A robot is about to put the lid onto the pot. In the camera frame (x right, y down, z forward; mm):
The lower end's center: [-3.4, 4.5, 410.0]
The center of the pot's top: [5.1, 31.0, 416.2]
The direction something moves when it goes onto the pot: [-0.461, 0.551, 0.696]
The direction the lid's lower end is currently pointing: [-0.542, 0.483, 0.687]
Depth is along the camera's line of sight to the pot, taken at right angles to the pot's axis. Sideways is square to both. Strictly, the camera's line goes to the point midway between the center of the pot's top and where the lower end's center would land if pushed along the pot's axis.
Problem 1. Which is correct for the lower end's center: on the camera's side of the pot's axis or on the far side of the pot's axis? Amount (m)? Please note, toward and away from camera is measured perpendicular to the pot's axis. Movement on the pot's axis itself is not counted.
far side, 0.0049 m
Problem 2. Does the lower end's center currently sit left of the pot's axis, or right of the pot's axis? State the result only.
left
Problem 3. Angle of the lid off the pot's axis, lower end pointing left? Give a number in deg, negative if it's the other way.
+6
